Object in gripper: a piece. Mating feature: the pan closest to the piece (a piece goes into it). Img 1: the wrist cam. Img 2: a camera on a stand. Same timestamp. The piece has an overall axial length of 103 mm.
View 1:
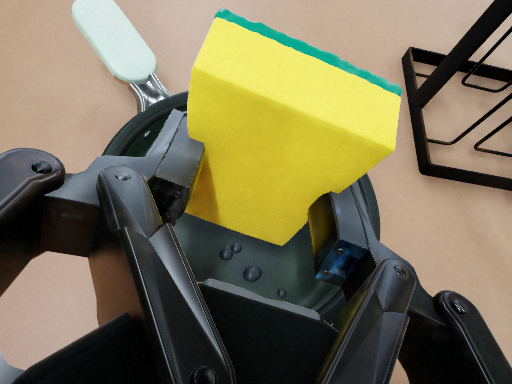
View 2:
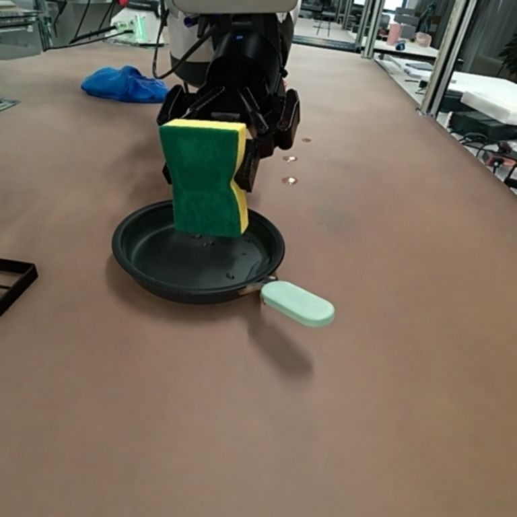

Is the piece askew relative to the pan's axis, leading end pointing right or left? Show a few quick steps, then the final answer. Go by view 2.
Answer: Leading end at (207, 229)
50 mm back along its center line: (203, 181)
If it were straight, that would be at (209, 183)
The difference has a component of 5.8 px left
At about 1.09 px/mm, that's 5.8 / 1.09 = 5.3 mm
Its back end leans asin(5.3 / 50) = 6° that way, so its leading end points right
Final answer: right

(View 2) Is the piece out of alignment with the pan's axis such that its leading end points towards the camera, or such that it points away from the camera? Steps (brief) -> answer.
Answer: Leading end at (207, 229)
50 mm back along its center line: (203, 181)
If it were straight, that would be at (209, 183)
The difference has a component of 1.1 px away from the camera
At about 0.47 px/mm, that's 1.1 / 0.47 = 2.3 mm
Its back end leans asin(2.3 / 50) = 3° that way, so its leading end points towards the camera
Final answer: towards

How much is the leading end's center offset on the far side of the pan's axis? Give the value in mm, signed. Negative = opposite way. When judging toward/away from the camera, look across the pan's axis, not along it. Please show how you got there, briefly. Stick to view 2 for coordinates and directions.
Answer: View 2: leading end at (207, 229), pan at (202, 236)
View 1: leading end at (236, 207), pan at (243, 194)
Let g be the gap along the axis, d the offset away from view 2's camera, and s the offset to the right in view 2
s ≈ 5.3 mm
In view 2 it looks 8.0 mm out along the axis: 0.84 g + 0.55 d = 8.0
In view 1 it looks -7.7 mm out along the axis: 0.49 g - 0.8 d - 0.34 s = -7.7
Solving: g = 3.4 mm, d = 9.4 mm
Final answer: 9.4
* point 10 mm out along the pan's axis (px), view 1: (246, 186)
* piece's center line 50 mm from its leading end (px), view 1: (266, 162)
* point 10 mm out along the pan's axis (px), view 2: (202, 228)
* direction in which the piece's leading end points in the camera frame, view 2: [0.00, 0.83, 0.56]
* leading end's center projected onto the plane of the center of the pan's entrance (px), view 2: (207, 231)
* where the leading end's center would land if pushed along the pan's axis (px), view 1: (235, 209)

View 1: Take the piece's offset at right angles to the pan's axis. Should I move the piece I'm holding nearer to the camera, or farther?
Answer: I should move it farther.

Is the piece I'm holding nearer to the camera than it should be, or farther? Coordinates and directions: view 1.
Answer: It's nearer than it should be.
